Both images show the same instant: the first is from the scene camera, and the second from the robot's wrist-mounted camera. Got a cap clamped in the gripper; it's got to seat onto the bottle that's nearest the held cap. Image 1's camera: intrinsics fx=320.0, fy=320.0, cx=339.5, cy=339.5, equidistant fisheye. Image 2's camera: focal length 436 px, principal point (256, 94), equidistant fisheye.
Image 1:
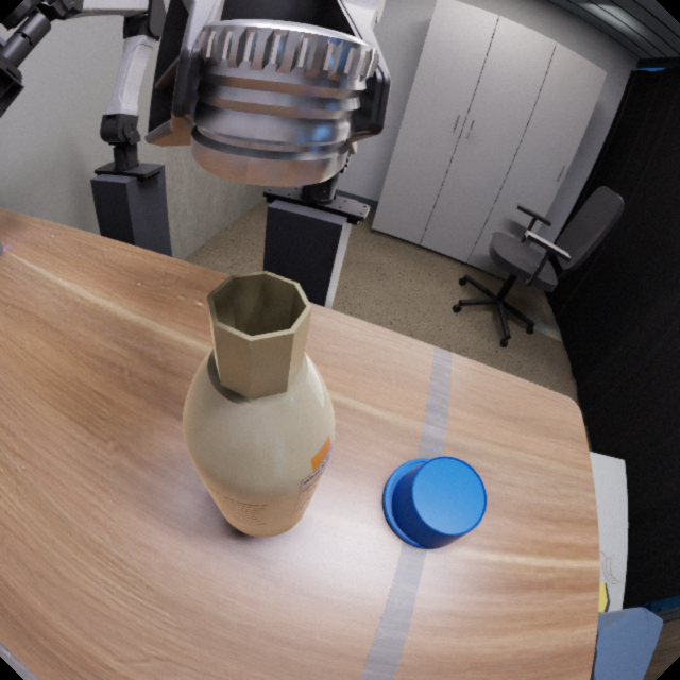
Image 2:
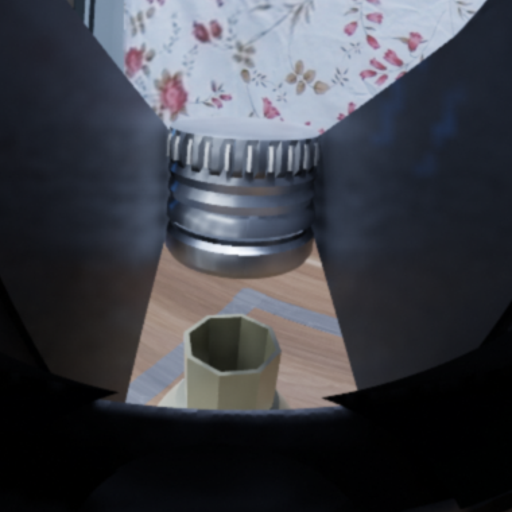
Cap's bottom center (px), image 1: (268, 154)
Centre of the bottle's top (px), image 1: (258, 301)
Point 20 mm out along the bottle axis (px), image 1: (262, 232)
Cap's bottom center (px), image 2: (238, 248)
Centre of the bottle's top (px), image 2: (231, 342)
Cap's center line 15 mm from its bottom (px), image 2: (241, 185)
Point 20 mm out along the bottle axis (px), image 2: (236, 287)
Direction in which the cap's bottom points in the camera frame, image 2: [-0.06, 1.00, 0.05]
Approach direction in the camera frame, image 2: [-0.08, 0.98, 0.17]
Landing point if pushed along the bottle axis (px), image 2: (230, 359)
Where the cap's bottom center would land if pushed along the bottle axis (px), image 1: (258, 284)

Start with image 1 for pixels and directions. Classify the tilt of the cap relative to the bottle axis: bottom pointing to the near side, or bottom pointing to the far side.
Far side

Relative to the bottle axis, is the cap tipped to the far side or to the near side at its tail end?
Near side

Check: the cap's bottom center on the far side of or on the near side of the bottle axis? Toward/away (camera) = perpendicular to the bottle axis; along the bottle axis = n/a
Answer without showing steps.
Far side

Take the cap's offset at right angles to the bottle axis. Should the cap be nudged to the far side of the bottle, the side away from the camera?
No

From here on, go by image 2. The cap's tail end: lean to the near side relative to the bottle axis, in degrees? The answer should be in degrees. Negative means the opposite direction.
-7

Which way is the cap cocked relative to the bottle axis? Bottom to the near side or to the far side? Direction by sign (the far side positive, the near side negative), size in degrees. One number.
-7
